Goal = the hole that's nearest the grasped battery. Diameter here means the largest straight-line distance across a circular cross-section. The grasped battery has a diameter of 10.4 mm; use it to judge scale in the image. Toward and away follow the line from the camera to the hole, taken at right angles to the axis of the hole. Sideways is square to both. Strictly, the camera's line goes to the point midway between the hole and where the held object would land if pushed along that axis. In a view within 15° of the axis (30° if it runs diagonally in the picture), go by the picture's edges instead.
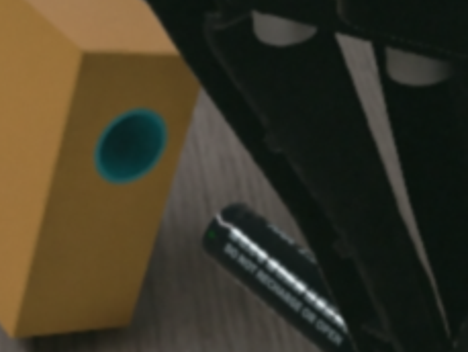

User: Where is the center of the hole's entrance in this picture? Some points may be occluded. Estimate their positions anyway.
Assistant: x=131, y=146

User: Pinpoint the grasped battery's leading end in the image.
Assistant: x=223, y=226

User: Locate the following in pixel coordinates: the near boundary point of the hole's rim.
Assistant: x=111, y=128

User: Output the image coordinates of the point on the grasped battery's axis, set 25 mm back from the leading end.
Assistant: x=339, y=321

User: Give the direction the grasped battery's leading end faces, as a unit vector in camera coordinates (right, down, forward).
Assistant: [-0.62, -0.58, 0.52]

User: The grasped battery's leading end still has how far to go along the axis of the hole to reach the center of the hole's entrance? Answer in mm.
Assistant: 28 mm

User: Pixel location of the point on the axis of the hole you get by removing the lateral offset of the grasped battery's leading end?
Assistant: x=218, y=229

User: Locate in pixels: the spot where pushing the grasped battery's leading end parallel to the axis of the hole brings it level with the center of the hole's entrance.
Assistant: x=135, y=144

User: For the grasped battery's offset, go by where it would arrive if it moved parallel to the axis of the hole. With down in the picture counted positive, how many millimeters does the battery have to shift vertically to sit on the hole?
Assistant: 1 mm

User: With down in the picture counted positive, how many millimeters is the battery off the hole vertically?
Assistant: -1 mm

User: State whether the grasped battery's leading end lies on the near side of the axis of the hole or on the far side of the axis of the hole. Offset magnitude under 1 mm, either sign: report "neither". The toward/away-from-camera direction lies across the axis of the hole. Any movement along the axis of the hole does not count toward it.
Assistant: neither

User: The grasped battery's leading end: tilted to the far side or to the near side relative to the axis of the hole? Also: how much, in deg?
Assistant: Near side, 12 degrees
